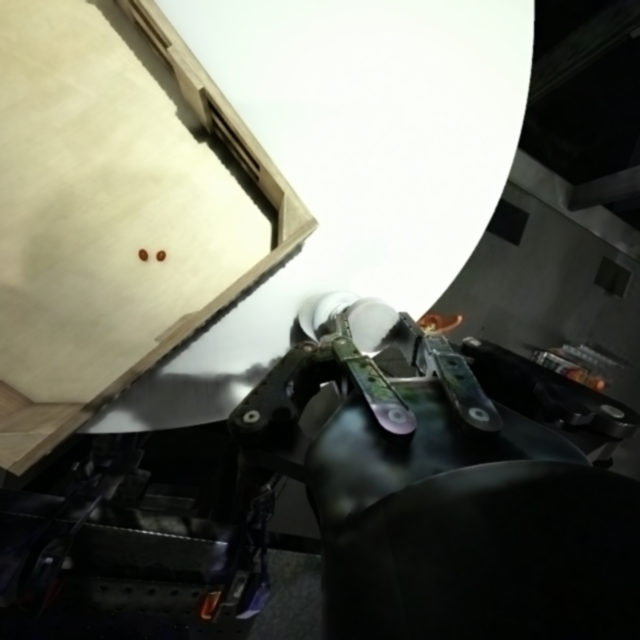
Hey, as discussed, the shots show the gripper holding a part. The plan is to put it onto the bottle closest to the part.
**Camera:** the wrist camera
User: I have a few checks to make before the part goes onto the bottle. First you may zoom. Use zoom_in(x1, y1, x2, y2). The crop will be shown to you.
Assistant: zoom_in(310, 260, 420, 370)
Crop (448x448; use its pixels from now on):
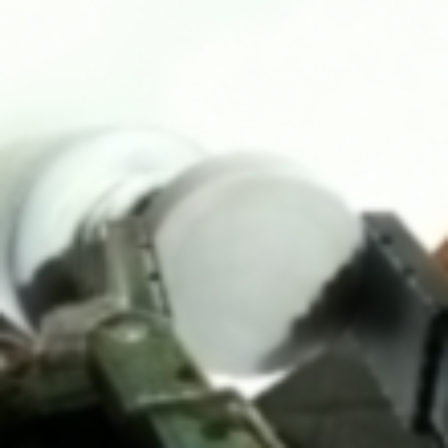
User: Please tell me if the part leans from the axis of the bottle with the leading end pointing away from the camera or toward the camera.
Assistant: Away
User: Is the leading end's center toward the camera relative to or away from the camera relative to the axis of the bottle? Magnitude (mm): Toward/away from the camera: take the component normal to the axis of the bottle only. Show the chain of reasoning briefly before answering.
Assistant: Leading end at x=242, y=254, bottle at x=186, y=270
Gap along the axis ≈ 10.5 mm
Pushed straight on, it lands at x=216, y=247
Its miss has a component of 22.4 px away from the camera
Scale that way ≈ 4.73 px/mm
Offset = 22.4 / 4.73 = 4.7 mm
Answer: 4.7 mm away
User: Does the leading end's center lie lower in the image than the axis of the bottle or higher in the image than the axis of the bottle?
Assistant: Higher
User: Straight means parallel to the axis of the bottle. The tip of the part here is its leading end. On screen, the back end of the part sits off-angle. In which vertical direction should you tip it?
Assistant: Up
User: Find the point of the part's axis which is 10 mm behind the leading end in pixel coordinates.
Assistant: x=254, y=278
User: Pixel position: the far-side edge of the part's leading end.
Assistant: x=340, y=288
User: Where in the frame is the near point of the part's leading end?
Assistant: x=141, y=218
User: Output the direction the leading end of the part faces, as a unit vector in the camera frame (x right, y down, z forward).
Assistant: [-0.01, -0.41, 0.91]
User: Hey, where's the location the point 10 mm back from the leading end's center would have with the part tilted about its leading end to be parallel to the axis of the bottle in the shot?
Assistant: x=270, y=261
